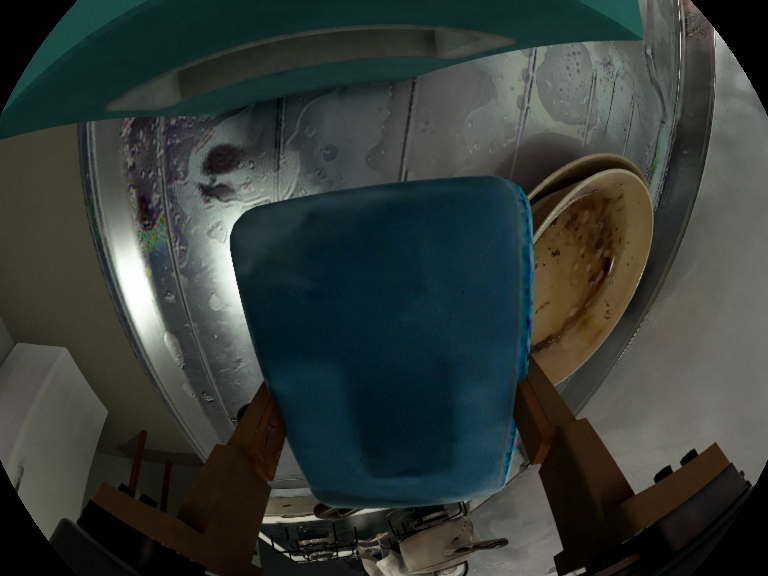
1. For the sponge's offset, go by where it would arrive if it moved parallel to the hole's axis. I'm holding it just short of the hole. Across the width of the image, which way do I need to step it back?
To the left.
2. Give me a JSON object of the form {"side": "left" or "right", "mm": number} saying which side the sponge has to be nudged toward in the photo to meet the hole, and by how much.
{"side": "left", "mm": 10.4}
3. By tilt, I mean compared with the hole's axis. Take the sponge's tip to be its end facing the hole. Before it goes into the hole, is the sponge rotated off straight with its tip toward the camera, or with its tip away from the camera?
It's rotated with its tip away from the camera.
